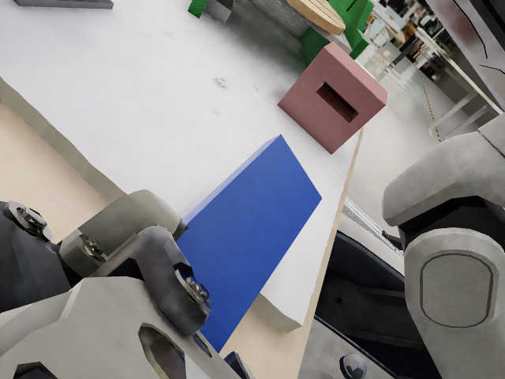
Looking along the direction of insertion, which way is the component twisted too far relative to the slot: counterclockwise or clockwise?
clockwise

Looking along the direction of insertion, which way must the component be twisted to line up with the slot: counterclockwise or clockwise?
counterclockwise

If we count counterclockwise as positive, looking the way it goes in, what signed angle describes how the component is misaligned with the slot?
-17°

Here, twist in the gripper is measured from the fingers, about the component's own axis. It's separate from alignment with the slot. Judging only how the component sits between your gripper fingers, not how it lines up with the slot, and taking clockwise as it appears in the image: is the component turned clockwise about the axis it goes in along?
Yes

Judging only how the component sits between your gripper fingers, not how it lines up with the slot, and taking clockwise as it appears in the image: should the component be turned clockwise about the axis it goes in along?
No

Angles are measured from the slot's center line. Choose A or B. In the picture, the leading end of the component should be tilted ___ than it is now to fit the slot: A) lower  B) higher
A

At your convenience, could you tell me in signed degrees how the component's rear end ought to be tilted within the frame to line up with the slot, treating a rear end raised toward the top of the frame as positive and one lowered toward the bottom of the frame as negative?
+9°

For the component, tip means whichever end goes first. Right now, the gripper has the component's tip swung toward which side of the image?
Right

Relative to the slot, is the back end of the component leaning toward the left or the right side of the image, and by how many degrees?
Toward the left side, 10 degrees
